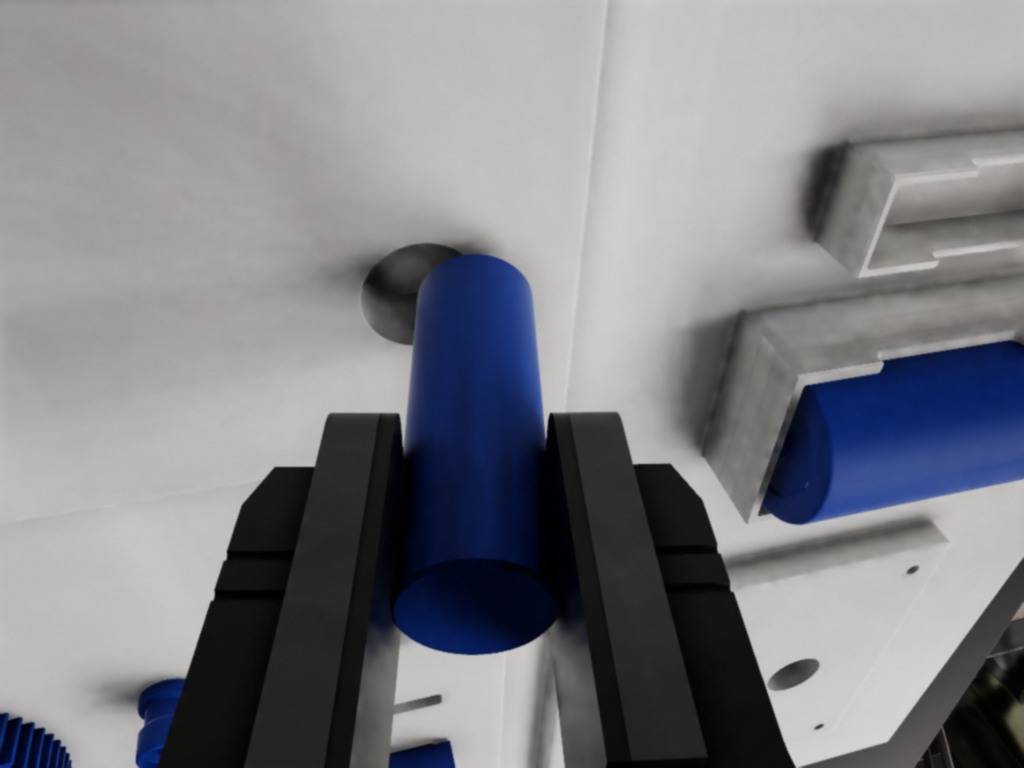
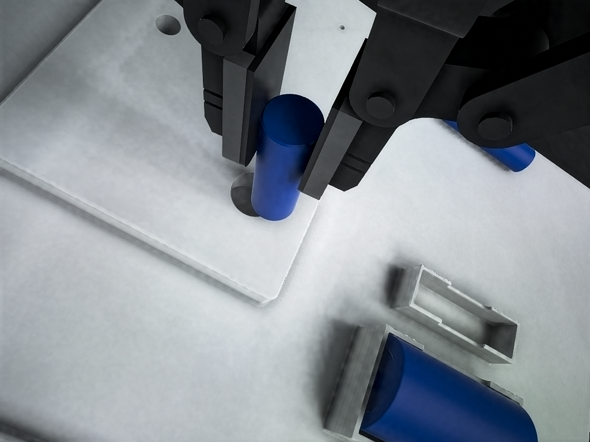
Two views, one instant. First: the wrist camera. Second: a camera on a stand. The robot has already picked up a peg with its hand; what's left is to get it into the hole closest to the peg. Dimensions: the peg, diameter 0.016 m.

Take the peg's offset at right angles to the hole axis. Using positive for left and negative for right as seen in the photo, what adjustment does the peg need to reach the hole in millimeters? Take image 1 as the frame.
+6.8 mm
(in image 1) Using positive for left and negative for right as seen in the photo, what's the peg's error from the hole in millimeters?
-6.8 mm
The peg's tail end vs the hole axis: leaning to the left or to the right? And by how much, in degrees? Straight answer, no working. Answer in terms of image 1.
13.2° left
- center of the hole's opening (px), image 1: x=421, y=297
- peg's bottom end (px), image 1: x=475, y=301
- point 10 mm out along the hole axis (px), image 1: x=435, y=339
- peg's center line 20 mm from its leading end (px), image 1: x=475, y=399
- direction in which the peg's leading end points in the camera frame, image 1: [-0.03, -0.67, 0.74]
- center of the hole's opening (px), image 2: x=253, y=194
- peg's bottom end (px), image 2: x=273, y=200
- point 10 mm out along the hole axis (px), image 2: x=261, y=183
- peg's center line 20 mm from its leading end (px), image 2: x=279, y=174
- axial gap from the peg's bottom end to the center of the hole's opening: 3.0 mm
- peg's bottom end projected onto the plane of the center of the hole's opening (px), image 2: x=270, y=203
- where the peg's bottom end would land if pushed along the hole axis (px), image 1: x=470, y=289
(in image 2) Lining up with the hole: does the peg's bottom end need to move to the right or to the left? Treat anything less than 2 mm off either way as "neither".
left
